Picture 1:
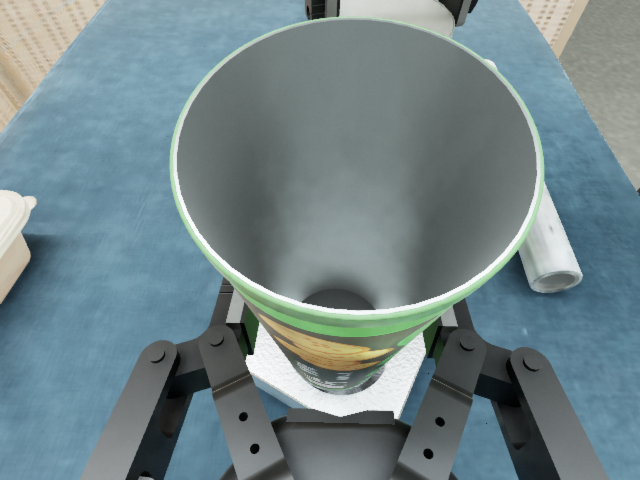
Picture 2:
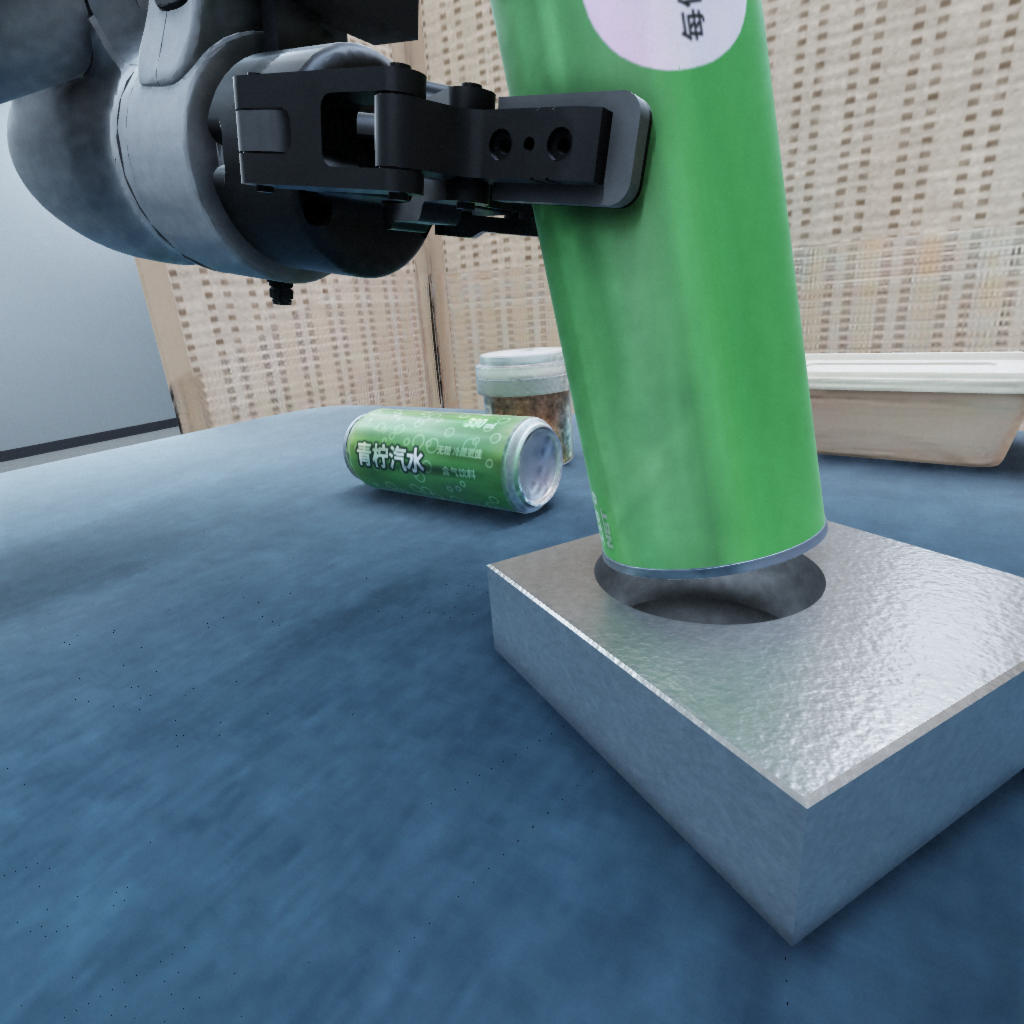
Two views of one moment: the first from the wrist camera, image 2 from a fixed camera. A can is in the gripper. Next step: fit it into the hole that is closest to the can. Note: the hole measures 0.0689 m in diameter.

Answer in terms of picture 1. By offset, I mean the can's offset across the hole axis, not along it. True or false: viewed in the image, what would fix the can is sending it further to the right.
True
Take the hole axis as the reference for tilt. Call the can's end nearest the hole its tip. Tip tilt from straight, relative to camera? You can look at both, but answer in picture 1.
11° away from the camera.
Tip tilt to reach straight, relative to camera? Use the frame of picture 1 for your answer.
11° toward the camera.
